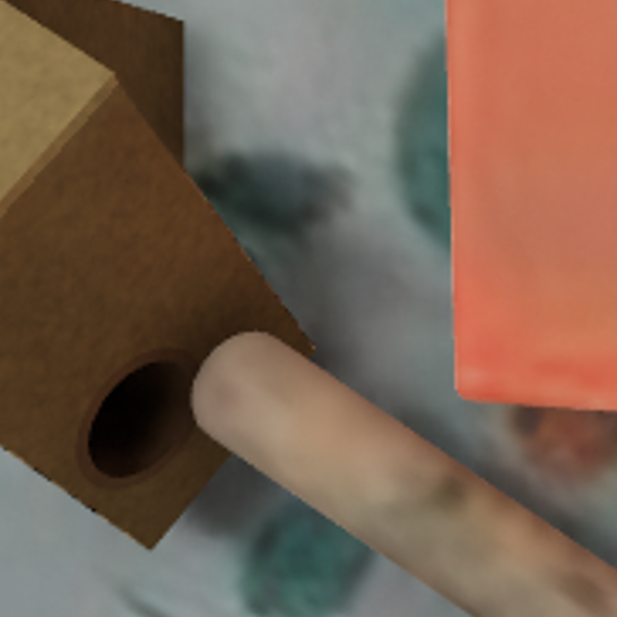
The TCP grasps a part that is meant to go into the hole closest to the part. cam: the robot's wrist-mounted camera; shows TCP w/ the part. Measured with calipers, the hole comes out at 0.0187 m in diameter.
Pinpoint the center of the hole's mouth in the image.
(143, 420)

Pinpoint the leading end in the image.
(218, 370)

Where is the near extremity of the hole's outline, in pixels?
(105, 397)

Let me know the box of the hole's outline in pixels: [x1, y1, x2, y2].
[88, 361, 194, 477]

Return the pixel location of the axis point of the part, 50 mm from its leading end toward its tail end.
(502, 565)

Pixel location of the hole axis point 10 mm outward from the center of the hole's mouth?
(199, 458)

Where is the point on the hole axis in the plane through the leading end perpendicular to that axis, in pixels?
(162, 433)

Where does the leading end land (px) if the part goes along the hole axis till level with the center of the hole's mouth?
(200, 357)

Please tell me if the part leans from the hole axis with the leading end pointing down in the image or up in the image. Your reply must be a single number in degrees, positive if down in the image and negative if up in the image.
0

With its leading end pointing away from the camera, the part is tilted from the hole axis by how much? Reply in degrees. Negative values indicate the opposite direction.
-1
